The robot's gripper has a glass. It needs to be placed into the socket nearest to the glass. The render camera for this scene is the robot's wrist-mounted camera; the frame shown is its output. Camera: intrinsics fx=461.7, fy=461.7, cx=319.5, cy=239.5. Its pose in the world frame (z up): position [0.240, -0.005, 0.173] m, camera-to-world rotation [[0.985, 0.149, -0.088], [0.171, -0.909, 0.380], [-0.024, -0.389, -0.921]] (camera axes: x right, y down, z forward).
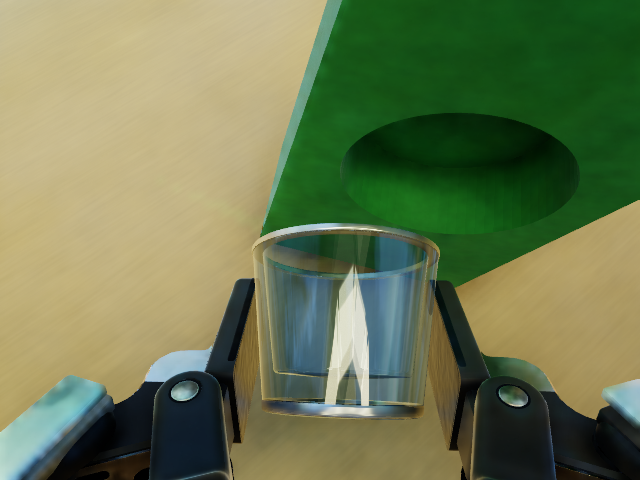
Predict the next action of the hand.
Tilt the glass's tail end 7.4 degrees left and 5.7 degrees to the near side, pivoting on its leading end. Move the glass 24.3 mm right and 16.5 mm to the near side. Then slide it straight in.
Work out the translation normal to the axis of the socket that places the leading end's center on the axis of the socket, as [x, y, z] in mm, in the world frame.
[23.1, 0.0, 18.2]
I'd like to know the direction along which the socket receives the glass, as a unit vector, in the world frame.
[0.00, 1.00, 0.00]
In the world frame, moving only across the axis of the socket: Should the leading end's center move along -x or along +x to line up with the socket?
+x
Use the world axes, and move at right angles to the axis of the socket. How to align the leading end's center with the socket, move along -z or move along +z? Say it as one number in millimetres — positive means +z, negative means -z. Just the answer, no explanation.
+18.2
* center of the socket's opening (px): (451, 186)
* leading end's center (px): (344, 253)
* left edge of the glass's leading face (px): (254, 253)
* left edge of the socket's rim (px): (339, 175)
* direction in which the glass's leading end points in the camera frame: [0.03, -0.95, 0.30]
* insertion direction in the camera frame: [0.17, -0.91, 0.38]
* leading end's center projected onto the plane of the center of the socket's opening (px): (352, 207)
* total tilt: 9.3 degrees
